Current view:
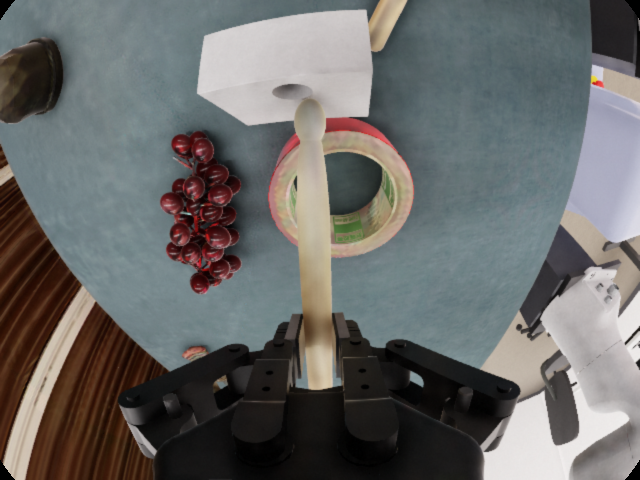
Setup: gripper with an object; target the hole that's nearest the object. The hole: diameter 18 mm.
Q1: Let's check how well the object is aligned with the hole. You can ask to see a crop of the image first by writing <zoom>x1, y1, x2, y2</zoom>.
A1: <zoom>210, 30, 370, 190</zoom>
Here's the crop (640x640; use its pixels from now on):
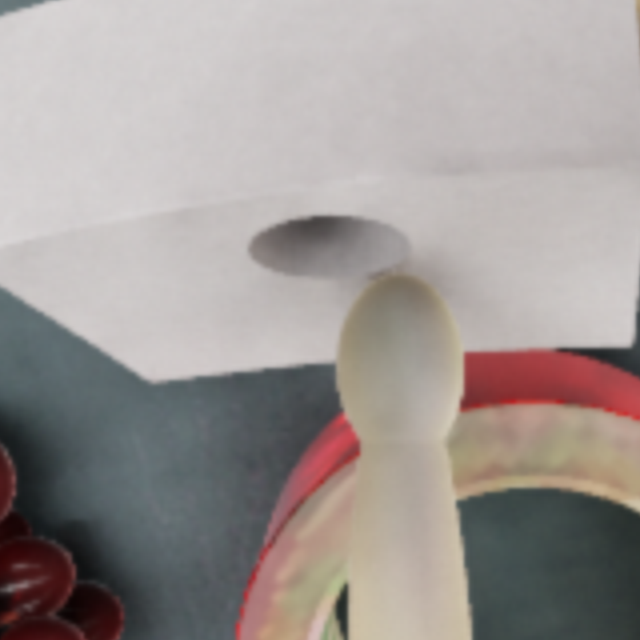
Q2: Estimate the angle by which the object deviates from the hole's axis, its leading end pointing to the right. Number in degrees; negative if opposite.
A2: -1
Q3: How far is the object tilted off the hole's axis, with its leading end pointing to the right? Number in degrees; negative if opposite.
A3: -1
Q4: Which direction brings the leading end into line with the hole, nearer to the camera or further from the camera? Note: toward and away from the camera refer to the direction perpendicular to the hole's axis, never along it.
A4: nearer
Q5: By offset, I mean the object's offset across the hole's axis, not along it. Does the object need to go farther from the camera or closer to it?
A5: Closer to the camera, by 6.9 mm.
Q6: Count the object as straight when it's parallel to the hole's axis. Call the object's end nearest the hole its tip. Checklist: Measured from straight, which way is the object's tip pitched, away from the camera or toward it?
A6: The tip is pitched 9° toward the camera.
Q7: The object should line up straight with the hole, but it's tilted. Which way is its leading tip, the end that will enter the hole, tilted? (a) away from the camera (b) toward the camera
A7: b
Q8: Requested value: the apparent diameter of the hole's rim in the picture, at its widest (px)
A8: 163 px
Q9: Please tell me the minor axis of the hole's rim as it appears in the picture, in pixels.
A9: 62 px
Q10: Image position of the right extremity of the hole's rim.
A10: x=410, y=247
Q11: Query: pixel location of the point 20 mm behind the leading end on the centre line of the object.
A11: x=402, y=436
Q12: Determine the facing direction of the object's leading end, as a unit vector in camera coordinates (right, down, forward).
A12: [-0.03, -0.96, -0.29]
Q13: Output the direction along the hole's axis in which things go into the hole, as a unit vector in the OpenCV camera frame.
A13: [-0.02, -0.99, -0.14]
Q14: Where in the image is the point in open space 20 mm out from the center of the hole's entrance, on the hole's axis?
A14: x=329, y=415
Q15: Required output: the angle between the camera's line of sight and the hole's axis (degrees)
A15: 66°
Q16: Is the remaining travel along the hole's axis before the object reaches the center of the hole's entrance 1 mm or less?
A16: yes
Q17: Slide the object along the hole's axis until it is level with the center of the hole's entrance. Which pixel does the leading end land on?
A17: x=397, y=270
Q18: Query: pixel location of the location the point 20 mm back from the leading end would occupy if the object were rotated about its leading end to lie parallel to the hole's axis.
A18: x=399, y=432
